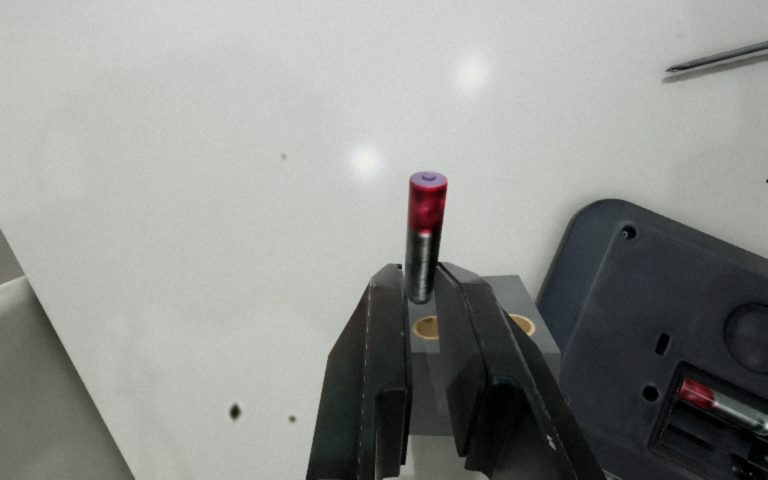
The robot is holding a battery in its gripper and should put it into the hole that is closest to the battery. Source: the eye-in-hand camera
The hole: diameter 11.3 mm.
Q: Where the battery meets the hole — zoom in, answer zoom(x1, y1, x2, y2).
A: zoom(310, 160, 490, 340)
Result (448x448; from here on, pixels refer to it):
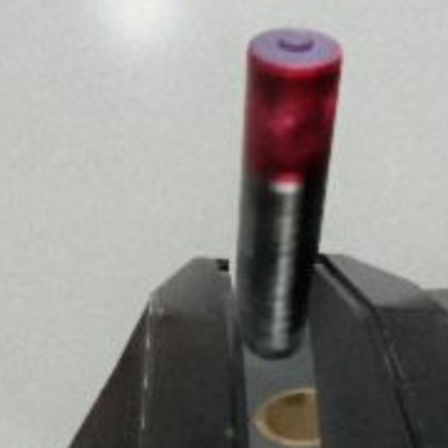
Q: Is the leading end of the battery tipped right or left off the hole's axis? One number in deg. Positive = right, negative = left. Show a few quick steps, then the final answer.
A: Leading end at [269, 336]
30 mm back along its center line: [285, 150]
If it were straight, that would be at [250, 124]
The difference has a component of 33.3 px right
At about 8.37 px/mm, that's 33.3 / 8.37 = 4.0 mm
Its back end leans asin(4.0 / 30) = 8° that way, so its leading end points left
Answer: -8
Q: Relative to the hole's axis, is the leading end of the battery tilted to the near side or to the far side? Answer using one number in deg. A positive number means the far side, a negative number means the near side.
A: 16
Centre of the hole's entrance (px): [303, 416]
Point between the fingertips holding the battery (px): [275, 270]
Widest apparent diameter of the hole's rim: 80 px
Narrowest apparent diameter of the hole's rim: 47 px
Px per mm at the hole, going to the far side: 4.2
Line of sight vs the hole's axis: 55 deg
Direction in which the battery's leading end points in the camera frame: [0.00, 0.81, 0.58]
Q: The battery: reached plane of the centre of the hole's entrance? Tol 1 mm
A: No
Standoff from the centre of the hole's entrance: 13.2 mm
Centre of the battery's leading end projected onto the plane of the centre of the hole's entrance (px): [277, 417]
